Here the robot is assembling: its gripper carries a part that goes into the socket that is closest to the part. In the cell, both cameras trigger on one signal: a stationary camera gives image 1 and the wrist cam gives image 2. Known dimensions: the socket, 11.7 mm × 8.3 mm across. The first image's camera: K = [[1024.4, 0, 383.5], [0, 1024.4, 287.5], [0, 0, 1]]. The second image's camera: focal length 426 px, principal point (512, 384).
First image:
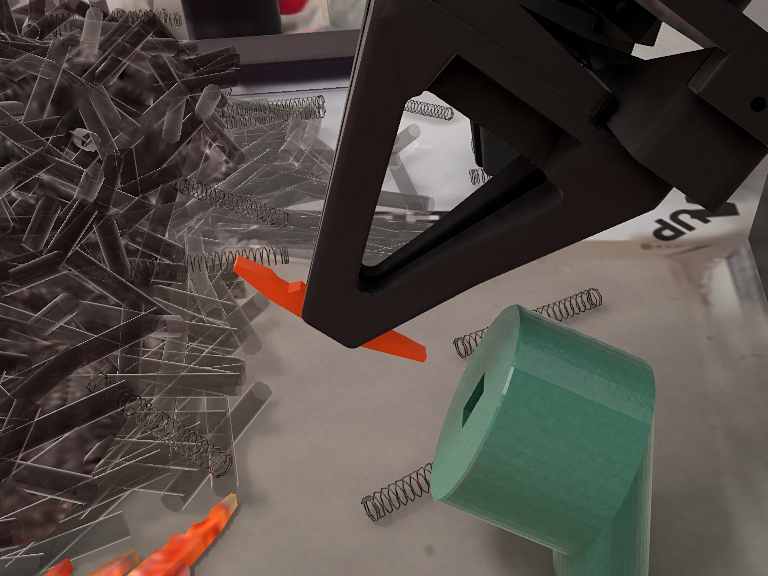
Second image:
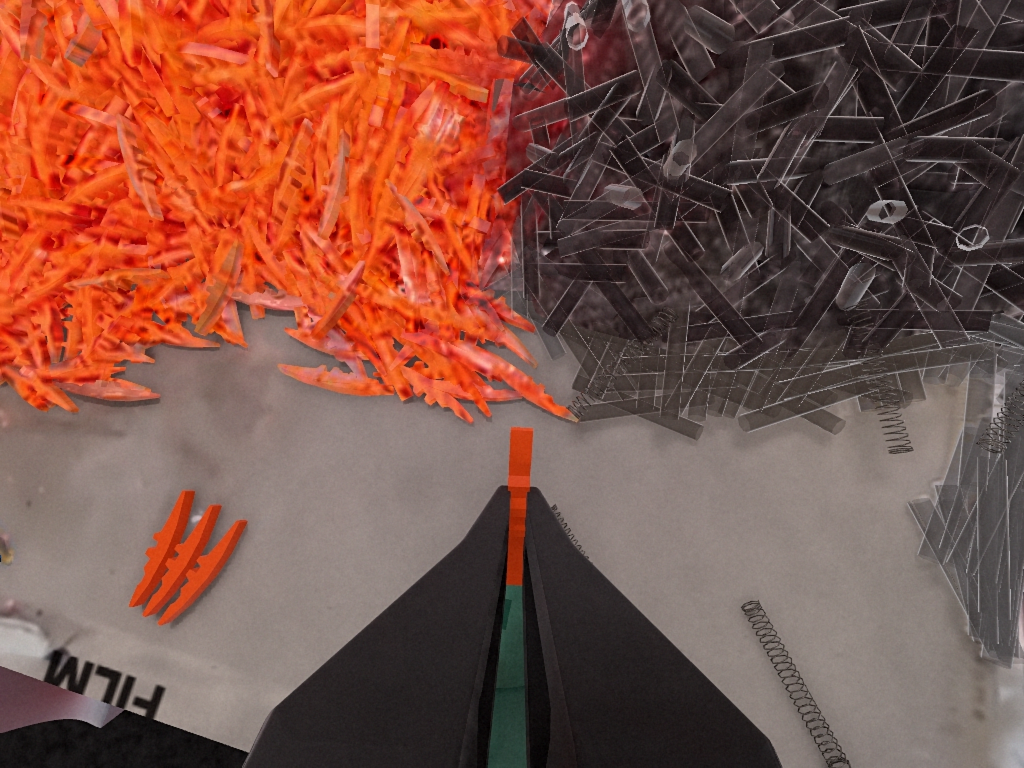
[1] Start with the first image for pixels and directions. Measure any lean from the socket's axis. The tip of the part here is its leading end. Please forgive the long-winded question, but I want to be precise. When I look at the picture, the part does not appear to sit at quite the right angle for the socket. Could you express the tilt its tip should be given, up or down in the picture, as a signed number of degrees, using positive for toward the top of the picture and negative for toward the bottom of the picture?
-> +3.7°

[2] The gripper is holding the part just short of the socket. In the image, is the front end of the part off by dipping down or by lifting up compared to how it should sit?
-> down

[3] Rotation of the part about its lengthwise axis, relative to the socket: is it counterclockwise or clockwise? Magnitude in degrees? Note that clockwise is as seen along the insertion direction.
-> Counterclockwise, 8.3°

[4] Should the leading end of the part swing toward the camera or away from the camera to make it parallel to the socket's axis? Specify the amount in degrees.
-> Toward, 7.6°

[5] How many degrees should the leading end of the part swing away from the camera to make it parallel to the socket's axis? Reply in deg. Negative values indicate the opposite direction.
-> -7.6

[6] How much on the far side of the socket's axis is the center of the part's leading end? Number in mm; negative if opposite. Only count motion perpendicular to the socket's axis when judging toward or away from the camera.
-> 1.5

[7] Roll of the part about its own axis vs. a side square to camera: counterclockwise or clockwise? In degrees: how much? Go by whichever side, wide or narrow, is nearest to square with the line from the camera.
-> Clockwise, 22.4°
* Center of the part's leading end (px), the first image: (424, 355)
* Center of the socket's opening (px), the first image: (473, 400)
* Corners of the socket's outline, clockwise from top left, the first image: (484, 371), (483, 391), (461, 429), (463, 408)
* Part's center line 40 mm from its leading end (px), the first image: (269, 276)
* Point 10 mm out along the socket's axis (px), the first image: (433, 383)
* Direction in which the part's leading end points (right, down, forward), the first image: [0.87, 0.45, 0.22]
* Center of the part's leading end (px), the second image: (513, 582)
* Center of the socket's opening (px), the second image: (495, 611)
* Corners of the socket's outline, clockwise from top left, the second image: (485, 594), (511, 600), (505, 630), (477, 623)
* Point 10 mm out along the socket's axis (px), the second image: (499, 583)
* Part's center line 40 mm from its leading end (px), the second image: (520, 459)
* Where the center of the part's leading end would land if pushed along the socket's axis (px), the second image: (506, 623)
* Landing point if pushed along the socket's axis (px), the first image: (480, 379)
